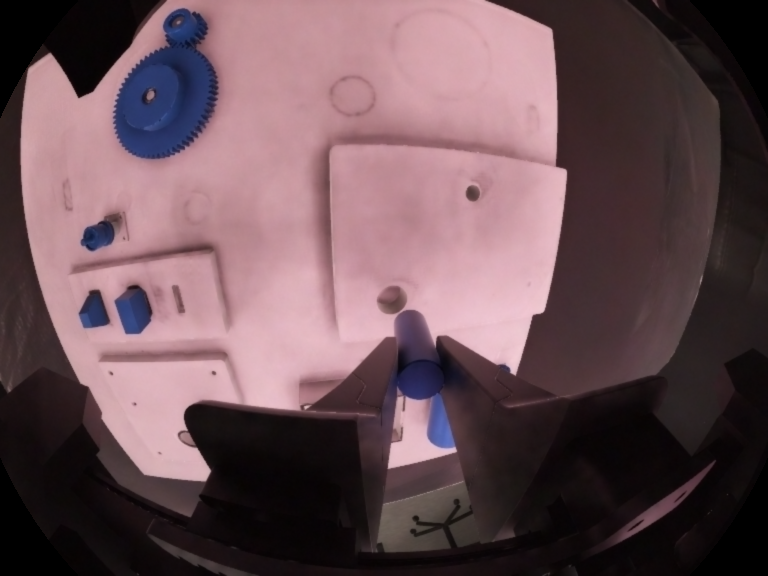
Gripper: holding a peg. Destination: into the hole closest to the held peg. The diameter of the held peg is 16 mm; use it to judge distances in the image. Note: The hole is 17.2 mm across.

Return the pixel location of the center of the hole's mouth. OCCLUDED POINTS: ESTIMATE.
(392, 300)

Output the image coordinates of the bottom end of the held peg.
(410, 324)

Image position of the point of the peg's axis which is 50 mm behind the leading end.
(421, 381)

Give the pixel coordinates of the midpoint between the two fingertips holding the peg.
(412, 349)

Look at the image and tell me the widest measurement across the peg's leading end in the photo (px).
33 px

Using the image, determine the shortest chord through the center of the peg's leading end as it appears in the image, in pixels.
30 px

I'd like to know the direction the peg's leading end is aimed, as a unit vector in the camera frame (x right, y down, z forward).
[0.01, -0.25, 0.97]

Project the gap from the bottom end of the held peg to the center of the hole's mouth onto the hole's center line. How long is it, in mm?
24.2 mm

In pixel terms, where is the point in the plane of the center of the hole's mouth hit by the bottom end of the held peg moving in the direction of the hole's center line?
(396, 303)

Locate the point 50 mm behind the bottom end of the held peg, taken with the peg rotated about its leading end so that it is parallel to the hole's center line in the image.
(454, 393)

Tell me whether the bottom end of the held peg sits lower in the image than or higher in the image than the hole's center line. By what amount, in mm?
Lower, 2.3 mm

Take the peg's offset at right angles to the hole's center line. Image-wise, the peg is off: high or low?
Low

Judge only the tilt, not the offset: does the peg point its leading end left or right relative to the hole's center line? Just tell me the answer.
Right

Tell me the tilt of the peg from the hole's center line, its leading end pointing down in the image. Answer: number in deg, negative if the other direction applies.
8

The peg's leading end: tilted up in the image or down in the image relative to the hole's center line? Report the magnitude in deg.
Down, 8 deg

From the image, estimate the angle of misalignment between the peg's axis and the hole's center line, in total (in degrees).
17 deg
